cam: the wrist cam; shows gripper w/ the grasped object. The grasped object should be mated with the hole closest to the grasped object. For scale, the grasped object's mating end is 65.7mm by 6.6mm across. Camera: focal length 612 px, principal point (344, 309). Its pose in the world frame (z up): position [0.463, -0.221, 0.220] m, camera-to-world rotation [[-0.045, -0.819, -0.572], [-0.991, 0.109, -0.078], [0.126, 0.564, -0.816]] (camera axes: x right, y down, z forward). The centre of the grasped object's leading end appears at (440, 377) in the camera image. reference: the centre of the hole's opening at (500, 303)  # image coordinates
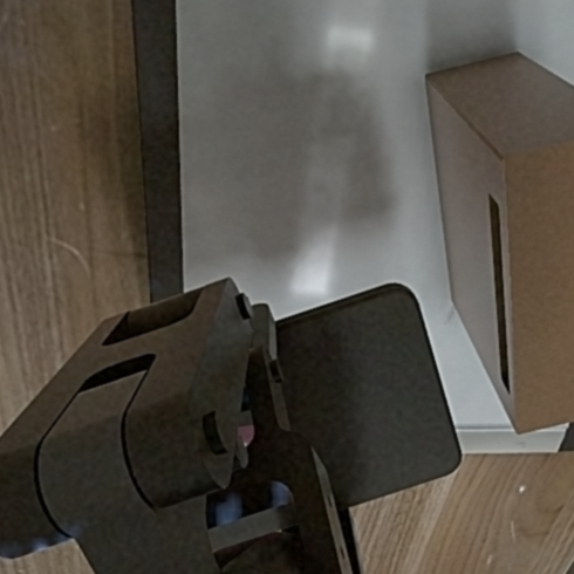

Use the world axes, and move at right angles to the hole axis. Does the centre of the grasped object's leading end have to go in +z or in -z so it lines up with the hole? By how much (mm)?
-z, 7.5 mm
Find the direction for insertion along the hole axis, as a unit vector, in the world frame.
[0.15, -0.99, 0.00]
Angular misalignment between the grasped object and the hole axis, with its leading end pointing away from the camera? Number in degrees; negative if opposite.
-0.8
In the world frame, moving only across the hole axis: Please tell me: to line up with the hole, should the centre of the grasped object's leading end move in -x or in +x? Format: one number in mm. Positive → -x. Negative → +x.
-15.4
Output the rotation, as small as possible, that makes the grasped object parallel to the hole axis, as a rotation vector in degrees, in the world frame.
[-3, 0, -4]
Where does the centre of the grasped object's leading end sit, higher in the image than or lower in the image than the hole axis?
lower
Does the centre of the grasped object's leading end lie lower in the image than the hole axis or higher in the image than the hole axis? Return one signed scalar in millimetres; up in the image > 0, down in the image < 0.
-16.7
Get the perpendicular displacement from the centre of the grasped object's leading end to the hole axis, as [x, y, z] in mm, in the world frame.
[15.4, 2.4, -7.5]
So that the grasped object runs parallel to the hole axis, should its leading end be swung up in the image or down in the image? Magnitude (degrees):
down, 5.2 degrees
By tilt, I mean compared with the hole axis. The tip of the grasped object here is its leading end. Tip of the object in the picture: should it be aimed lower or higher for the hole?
lower
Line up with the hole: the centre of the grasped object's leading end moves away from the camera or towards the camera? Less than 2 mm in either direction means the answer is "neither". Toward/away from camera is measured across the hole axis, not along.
towards
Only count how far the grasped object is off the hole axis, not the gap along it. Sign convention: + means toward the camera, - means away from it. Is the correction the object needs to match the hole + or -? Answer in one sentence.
The correction is +.
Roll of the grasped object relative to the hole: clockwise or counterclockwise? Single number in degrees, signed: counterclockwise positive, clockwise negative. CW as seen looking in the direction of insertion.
12.1
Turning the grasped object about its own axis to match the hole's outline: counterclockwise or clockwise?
clockwise
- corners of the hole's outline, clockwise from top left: (488, 191), (498, 205), (510, 396), (501, 379)
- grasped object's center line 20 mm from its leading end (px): (375, 399)
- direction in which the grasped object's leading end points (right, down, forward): [0.95, -0.32, -0.02]
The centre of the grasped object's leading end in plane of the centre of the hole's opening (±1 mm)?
no
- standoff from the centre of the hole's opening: 21.5 mm
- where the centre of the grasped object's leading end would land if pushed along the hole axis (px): (511, 360)
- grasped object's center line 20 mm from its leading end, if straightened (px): (373, 393)
